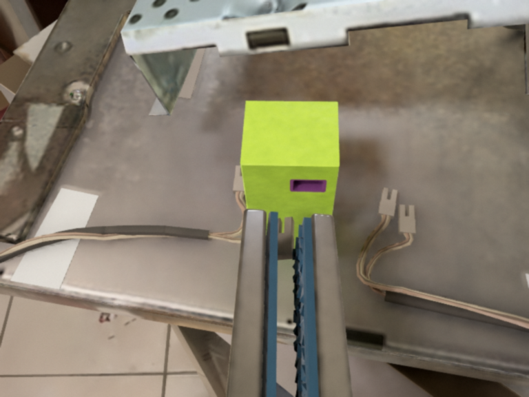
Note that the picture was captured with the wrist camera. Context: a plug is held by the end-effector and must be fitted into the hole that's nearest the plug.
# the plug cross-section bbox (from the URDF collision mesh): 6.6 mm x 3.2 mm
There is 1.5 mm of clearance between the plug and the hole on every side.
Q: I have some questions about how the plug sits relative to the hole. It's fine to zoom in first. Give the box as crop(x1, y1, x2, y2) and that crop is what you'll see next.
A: crop(220, 180, 330, 290)
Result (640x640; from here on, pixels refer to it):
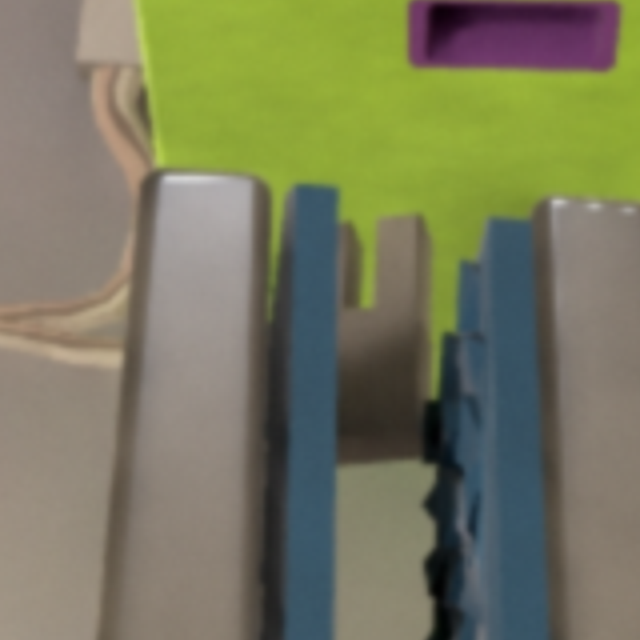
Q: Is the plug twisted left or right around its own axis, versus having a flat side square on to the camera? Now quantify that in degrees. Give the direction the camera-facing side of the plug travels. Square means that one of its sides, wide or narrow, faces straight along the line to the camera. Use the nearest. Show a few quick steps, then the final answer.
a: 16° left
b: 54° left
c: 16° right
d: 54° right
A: Across its leading end, its midline runs from (313, 238) to (427, 226)
Square to the camera, that would run from (311, 230) to (428, 235)
So it's rolled about 16° left
=> a
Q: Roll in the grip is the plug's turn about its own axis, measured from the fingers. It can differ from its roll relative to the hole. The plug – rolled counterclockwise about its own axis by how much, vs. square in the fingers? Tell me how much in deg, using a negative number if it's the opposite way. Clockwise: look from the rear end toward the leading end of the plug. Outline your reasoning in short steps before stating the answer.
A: Across its leading end, its midline runs from (313, 238) to (427, 226)
Square in the fingers, that would run from (311, 227) to (428, 238)
So it's rolled about 21° counterclockwise
=> 21
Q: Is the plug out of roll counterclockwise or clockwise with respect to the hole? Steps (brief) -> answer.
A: Across its leading end, its midline runs from (313, 238) to (427, 226)
Matched to the hole, that would run from (311, 231) to (428, 234)
So it's rolled about 14° counterclockwise
=> counterclockwise
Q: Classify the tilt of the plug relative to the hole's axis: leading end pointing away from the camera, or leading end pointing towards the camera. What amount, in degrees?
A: 5° away
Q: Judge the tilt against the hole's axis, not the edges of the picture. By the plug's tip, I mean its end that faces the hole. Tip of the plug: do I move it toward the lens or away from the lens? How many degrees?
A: Toward the lens, 5°
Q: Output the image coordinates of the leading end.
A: (370, 232)
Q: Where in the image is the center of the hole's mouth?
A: (513, 34)
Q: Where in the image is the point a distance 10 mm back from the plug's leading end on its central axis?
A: (363, 397)
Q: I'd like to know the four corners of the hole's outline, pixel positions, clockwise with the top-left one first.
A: (426, 3), (603, 6), (597, 65), (425, 62)
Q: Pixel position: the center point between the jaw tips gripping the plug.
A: (379, 314)
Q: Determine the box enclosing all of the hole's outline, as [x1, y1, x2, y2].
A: [425, 3, 603, 65]
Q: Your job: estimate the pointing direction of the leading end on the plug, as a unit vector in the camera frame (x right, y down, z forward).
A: [0.06, -0.82, 0.58]
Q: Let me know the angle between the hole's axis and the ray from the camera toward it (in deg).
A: 58
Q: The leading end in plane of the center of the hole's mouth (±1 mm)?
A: no
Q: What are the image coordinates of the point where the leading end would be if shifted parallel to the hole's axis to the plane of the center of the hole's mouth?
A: (377, 32)
